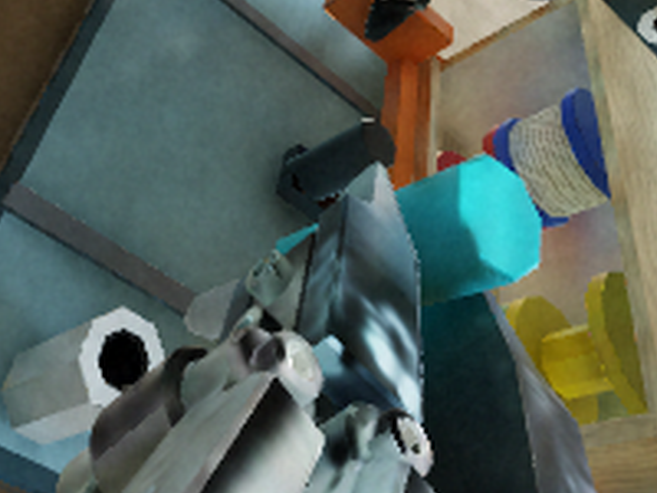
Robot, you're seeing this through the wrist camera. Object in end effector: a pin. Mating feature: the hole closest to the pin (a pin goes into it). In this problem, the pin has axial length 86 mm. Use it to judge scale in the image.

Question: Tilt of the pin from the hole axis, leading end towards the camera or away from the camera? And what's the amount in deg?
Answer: Away, 9 degrees

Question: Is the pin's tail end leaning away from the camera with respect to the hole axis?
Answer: No

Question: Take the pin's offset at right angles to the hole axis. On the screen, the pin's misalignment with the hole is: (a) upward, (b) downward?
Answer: (a) upward

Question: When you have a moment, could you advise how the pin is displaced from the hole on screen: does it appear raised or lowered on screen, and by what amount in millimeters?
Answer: Raised, 2.3 mm

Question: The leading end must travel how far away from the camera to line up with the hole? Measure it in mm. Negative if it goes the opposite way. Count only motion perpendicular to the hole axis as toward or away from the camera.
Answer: -3.0

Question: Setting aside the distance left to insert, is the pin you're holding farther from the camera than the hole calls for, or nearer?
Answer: Farther
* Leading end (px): [195, 320]
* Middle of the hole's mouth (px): [124, 360]
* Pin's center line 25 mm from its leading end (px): [260, 297]
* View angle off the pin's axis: 31 degrees
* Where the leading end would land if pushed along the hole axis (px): [131, 345]
